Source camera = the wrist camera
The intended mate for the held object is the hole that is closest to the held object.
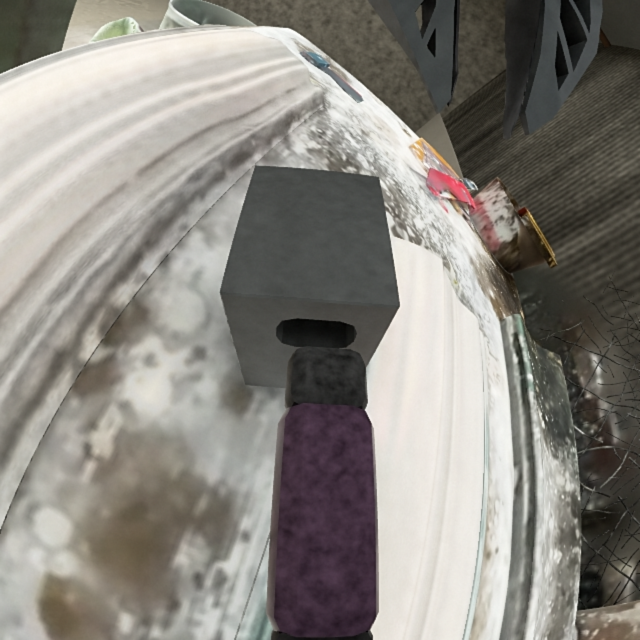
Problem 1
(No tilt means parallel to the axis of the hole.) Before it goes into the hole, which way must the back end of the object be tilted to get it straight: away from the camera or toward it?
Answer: The back end must be tilted 7° away from the camera.

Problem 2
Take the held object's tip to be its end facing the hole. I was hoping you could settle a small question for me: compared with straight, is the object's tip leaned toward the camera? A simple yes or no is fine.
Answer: No

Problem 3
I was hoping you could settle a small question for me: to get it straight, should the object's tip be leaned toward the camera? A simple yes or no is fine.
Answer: Yes

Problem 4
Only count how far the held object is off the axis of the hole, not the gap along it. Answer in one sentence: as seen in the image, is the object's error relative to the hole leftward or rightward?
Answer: Its error is rightward.

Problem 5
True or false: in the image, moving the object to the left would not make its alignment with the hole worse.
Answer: True

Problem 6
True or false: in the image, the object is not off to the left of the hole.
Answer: True

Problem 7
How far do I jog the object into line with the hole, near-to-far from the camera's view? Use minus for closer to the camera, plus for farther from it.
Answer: +7.7 mm

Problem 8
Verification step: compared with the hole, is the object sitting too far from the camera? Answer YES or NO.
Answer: NO
